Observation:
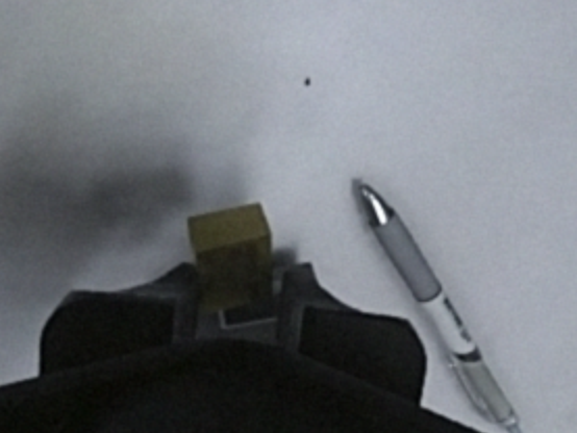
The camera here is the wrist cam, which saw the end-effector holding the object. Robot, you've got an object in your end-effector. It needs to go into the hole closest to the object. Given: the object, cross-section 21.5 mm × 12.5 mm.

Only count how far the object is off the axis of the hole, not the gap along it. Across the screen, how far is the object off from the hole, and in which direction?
7.4 mm to the left
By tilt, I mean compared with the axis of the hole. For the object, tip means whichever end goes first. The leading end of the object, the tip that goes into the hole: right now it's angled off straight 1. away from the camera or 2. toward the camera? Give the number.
1
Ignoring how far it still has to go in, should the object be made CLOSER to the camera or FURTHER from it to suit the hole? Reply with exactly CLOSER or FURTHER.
FURTHER
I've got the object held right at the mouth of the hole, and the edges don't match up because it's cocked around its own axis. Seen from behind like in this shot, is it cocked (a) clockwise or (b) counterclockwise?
b
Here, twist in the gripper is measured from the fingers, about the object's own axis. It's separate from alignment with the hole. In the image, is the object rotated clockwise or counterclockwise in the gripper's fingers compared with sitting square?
counterclockwise
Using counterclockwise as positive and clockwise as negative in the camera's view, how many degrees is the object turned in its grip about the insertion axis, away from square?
+18°
